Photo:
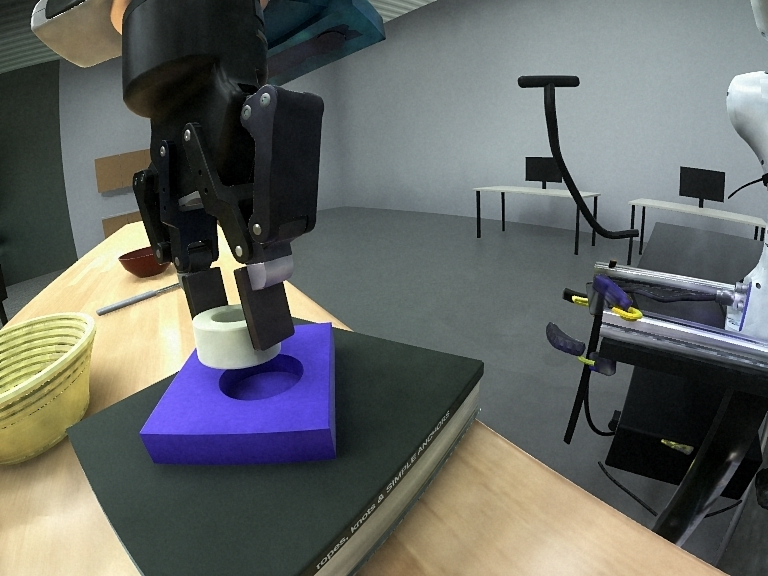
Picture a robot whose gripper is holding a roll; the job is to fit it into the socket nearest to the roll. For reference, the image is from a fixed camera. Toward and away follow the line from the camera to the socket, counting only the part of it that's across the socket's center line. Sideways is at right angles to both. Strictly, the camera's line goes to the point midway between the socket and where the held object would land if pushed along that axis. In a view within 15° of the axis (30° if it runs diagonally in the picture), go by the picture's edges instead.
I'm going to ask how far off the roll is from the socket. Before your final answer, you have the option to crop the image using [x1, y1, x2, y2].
[170, 270, 390, 490]
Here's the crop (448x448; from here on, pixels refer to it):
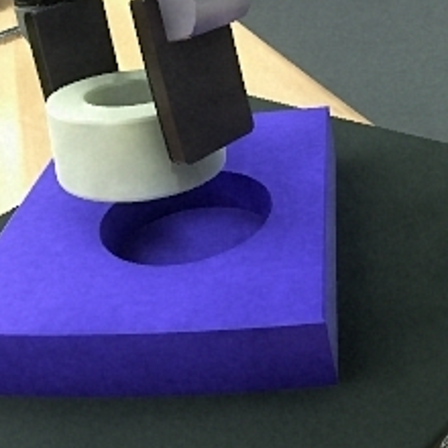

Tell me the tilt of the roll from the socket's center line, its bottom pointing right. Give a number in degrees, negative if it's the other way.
-5

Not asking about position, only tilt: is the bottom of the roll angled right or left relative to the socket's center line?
Left

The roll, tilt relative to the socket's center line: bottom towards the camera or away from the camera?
Towards

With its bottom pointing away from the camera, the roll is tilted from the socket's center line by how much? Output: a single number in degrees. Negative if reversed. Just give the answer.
-4

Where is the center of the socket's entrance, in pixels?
[184, 213]

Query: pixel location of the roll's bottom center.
[141, 167]

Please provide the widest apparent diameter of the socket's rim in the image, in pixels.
176 px

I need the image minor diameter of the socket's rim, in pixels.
89 px

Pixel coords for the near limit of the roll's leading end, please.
[149, 201]

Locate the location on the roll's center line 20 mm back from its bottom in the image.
[131, 90]

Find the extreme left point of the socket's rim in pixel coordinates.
[98, 233]

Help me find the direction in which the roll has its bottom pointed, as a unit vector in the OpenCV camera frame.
[0.02, 0.98, 0.22]

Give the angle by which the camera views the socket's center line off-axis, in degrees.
61°

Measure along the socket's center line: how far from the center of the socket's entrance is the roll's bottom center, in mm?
13.8 mm

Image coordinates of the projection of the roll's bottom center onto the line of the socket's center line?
[173, 166]

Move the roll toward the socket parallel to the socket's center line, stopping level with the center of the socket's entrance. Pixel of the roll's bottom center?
[153, 214]
